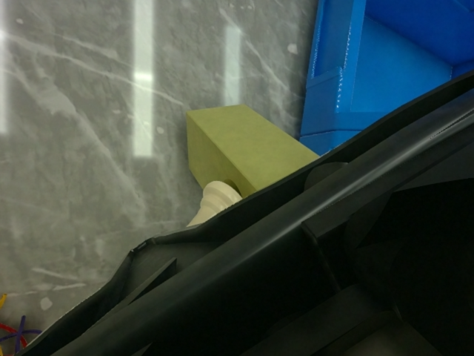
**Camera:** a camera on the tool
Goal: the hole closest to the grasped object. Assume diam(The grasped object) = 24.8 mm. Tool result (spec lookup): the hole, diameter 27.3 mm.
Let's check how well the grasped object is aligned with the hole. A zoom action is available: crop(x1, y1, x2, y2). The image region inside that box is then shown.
crop(190, 110, 320, 240)
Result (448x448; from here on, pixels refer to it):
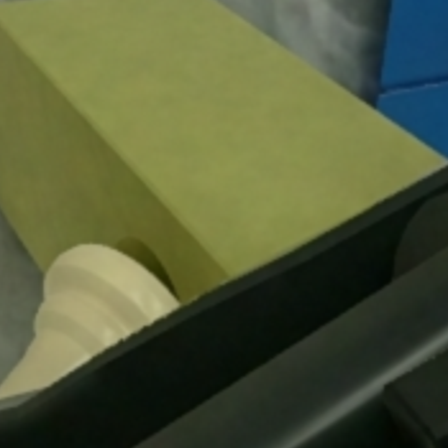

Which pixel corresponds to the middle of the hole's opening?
[148, 328]

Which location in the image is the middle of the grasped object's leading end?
[133, 317]

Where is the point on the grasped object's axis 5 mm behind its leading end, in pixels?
[108, 341]

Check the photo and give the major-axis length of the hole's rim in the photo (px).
189 px

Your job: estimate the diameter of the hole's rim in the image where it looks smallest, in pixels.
70 px

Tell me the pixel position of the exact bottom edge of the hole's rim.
[174, 420]

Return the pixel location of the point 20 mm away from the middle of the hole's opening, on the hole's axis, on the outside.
[16, 366]

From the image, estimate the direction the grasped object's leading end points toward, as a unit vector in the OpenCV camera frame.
[0.64, -0.56, 0.52]

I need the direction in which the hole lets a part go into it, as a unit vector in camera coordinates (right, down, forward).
[0.89, -0.22, 0.41]

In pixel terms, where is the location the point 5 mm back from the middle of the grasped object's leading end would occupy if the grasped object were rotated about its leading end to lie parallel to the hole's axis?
[98, 327]

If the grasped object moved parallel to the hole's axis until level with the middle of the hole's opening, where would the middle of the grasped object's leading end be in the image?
[176, 305]

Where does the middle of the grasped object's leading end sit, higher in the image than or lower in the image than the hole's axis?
Higher

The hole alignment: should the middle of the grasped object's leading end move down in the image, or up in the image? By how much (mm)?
Down, 1.9 mm

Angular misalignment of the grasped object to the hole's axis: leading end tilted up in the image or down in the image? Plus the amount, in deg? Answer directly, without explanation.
Up, 24°

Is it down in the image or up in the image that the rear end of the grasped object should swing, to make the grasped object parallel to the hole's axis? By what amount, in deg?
Up, 24°

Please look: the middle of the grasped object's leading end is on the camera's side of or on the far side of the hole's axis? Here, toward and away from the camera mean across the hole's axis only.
Camera's side

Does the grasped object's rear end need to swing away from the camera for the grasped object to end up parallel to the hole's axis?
Yes

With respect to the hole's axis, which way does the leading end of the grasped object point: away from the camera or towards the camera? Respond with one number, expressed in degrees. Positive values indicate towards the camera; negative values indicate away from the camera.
-8
